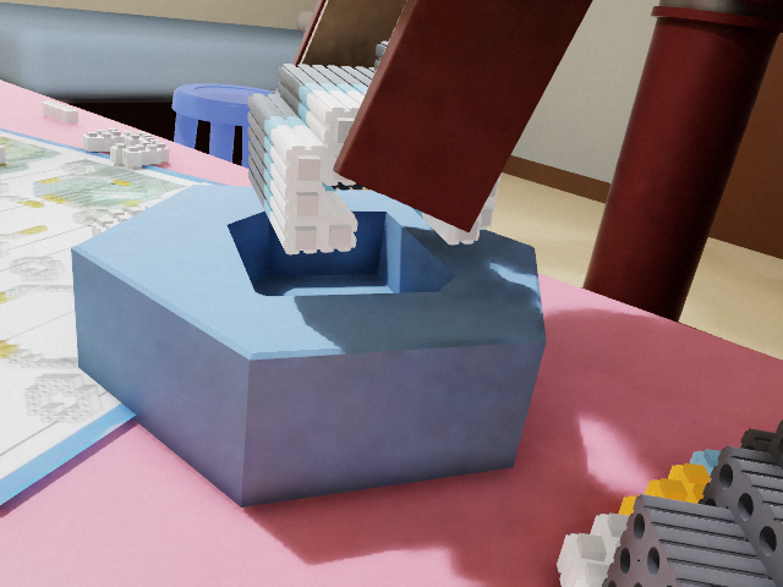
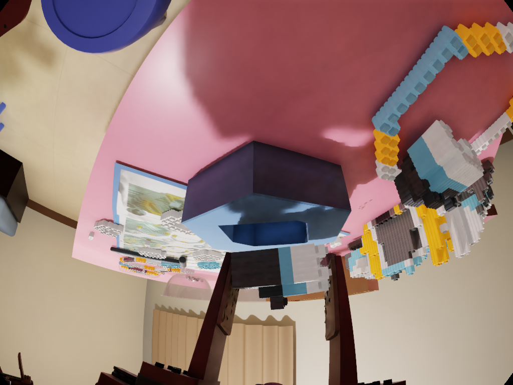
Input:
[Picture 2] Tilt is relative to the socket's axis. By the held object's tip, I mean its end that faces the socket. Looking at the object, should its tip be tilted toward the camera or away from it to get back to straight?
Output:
away

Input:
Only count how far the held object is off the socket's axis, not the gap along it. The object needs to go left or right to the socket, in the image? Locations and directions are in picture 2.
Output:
Left

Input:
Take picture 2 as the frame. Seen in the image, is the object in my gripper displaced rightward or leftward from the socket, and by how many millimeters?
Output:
Rightward, 7.3 mm

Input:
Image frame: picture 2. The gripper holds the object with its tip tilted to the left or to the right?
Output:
The tip is tilted to the left.

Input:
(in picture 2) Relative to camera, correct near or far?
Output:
Far

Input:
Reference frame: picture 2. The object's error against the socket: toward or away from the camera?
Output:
Toward

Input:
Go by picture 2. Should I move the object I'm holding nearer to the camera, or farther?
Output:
I should move it farther.
